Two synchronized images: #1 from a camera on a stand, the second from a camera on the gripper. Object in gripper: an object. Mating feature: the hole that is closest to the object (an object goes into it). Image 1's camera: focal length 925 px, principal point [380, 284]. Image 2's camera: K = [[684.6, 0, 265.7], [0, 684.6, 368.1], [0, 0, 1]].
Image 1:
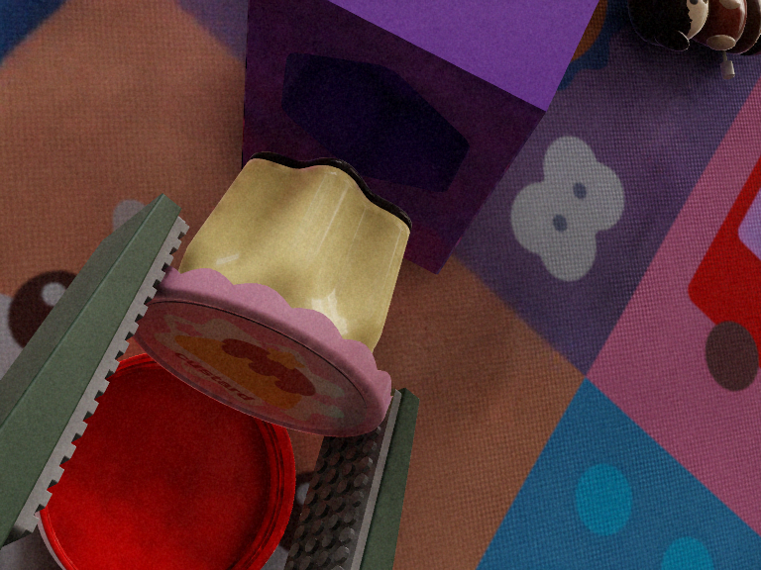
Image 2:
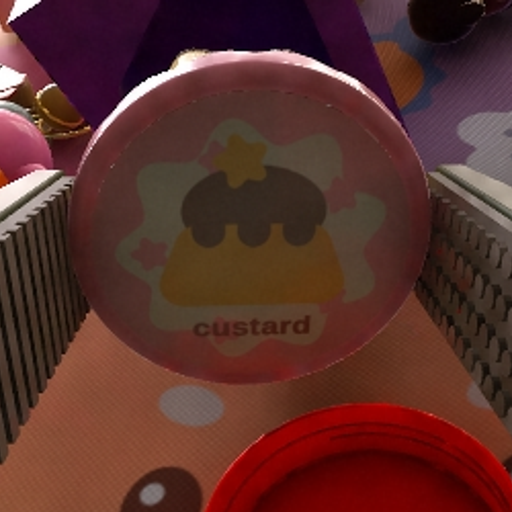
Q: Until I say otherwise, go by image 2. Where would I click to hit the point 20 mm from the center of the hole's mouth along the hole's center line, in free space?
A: [237, 139]

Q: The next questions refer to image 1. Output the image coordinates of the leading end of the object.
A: [327, 206]

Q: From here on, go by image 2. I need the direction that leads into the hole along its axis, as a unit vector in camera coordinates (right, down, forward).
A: [-0.08, -0.74, 0.66]

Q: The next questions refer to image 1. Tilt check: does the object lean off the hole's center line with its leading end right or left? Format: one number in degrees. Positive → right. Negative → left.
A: -3

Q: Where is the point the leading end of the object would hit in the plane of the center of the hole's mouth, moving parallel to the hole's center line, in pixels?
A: [372, 125]

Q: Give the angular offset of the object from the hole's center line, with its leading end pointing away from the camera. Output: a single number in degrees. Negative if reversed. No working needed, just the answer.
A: 7

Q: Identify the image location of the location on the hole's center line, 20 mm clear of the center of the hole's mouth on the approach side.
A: [332, 195]

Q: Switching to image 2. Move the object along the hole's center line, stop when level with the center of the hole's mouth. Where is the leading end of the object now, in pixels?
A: [232, 90]

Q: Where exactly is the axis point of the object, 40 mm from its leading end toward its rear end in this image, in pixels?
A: [252, 244]

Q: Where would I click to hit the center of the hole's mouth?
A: [232, 93]

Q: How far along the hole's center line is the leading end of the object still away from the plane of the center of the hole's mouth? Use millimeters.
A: 23.3 mm

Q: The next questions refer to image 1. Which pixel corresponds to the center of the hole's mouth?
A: [371, 126]

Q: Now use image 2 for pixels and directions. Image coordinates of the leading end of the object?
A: [237, 144]

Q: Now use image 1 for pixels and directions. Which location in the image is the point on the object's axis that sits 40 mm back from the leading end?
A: [255, 360]

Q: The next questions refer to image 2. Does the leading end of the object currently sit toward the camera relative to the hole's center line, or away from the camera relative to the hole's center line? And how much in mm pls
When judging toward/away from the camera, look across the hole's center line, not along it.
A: Toward, 0.7 mm
